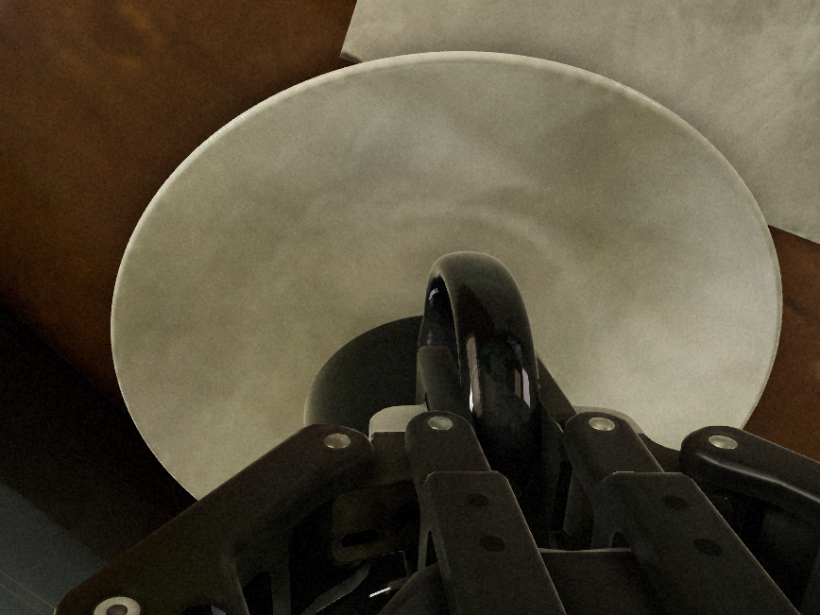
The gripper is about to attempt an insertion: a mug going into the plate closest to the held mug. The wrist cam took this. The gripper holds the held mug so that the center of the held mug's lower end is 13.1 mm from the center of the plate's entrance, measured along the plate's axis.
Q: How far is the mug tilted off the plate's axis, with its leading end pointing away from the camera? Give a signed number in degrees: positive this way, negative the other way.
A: 1

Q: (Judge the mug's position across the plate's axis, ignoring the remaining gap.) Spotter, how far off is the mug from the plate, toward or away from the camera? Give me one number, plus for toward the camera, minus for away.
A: -1 mm

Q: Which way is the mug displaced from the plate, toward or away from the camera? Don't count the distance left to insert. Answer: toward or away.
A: away

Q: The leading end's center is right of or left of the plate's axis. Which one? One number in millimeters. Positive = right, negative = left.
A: -1

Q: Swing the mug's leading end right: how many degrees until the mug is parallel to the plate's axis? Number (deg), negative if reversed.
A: 3

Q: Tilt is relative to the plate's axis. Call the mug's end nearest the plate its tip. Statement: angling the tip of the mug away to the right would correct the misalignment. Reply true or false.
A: true
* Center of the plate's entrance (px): [429, 387]
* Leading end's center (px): [429, 415]
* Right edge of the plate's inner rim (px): [760, 366]
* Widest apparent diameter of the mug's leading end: 252 px
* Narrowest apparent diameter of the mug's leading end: 187 px
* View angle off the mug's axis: 42°
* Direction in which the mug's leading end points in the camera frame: [0.00, -0.61, 0.79]
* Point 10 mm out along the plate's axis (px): [430, 407]
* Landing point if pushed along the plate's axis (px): [427, 389]
